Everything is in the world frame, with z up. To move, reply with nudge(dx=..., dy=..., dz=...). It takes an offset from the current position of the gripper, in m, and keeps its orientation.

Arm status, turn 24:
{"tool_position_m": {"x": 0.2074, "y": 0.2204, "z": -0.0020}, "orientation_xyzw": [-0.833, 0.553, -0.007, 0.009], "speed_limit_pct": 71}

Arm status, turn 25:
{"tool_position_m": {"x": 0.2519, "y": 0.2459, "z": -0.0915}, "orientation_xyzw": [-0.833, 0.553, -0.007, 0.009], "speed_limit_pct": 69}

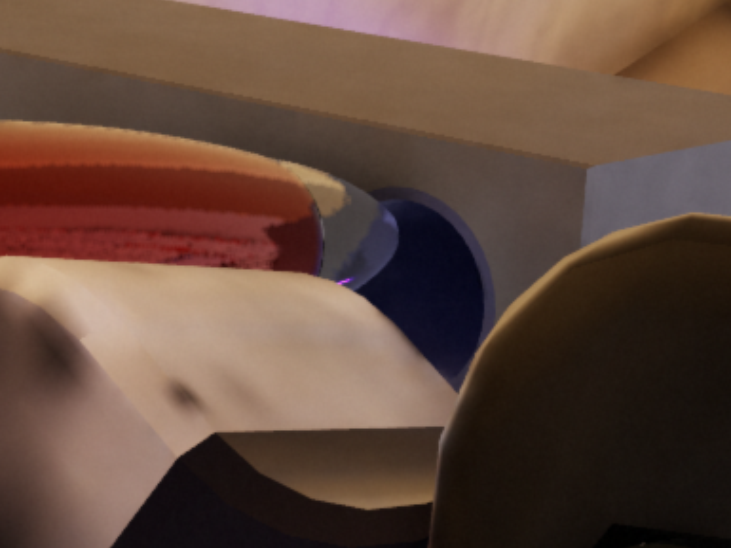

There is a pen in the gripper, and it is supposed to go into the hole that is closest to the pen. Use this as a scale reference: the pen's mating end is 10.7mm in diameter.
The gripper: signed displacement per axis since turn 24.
{"x": 0.0445, "y": 0.0255, "z": -0.0895}
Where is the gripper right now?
{"x": 0.2519, "y": 0.2459, "z": -0.0915}
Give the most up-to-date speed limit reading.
69%
